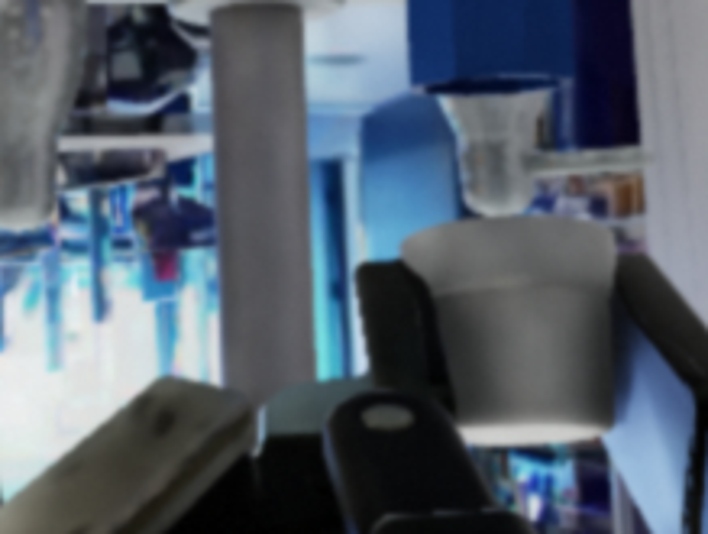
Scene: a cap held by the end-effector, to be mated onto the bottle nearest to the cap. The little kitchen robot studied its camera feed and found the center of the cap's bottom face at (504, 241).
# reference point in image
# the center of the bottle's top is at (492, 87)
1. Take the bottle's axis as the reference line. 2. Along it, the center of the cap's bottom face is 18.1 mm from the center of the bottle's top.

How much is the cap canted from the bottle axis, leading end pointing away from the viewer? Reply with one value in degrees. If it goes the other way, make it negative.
13

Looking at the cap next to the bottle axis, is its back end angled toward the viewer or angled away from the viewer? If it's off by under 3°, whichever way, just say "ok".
Toward

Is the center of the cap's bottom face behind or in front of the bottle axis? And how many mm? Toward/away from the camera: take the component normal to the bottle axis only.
Can't tell exactly from this view: probably between 5.0 mm in front and 9.0 mm behind. I'd look again from closer, or from another side.

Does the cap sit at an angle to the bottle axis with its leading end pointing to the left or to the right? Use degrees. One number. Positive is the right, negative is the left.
-1
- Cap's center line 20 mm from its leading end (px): (517, 409)
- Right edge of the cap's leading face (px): (613, 235)
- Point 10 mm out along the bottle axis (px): (497, 171)
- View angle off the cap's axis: 76°
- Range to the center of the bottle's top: 16.7 cm
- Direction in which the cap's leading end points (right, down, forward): [-0.01, -0.94, 0.33]
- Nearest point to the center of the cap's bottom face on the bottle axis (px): (501, 240)
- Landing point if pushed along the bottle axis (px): (495, 92)
